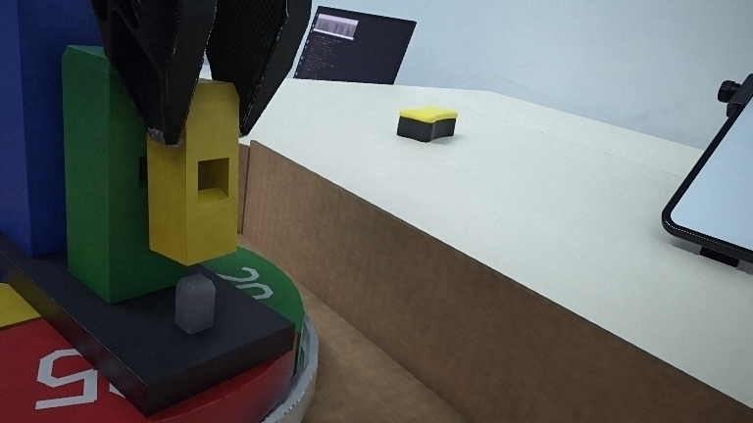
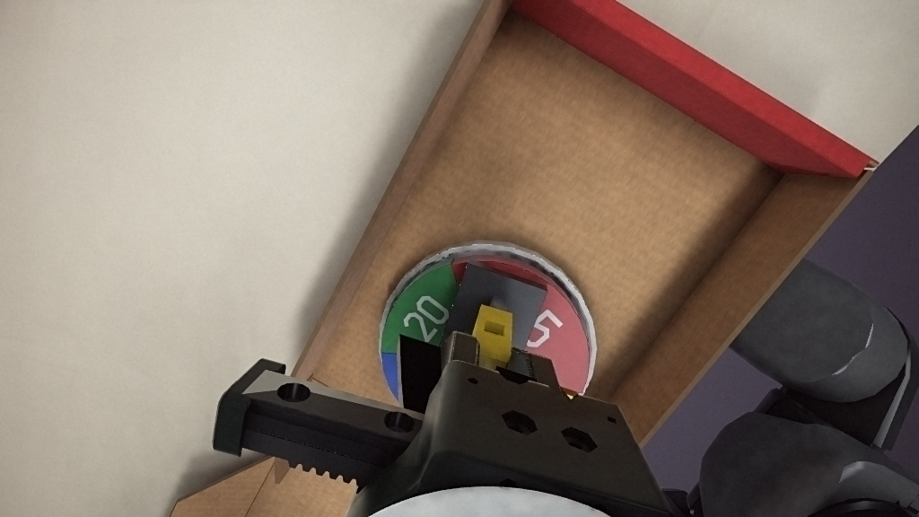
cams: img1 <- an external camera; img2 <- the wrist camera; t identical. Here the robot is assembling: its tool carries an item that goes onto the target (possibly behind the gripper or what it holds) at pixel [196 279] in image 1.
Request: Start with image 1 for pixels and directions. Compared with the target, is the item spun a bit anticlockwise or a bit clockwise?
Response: anticlockwise
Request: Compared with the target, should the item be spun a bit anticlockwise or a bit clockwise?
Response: clockwise
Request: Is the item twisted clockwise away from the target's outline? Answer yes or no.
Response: No
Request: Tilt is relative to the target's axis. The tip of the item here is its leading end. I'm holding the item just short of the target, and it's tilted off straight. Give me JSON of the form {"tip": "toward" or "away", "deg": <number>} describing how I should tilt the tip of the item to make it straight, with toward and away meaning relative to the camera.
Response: {"tip": "away", "deg": 4}
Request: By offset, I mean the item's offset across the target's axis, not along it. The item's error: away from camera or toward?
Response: Away from the camera.
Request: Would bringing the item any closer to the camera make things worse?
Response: No
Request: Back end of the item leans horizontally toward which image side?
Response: Left
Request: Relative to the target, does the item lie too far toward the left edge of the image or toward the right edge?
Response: It lies too far toward the left edge.
